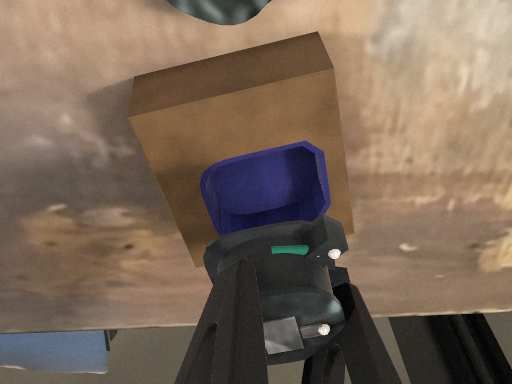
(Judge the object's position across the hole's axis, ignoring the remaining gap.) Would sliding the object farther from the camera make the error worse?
No

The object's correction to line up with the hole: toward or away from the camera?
Away

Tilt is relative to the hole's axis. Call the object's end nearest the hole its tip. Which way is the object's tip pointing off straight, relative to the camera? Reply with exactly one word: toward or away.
toward

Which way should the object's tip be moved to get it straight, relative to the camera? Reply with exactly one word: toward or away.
away
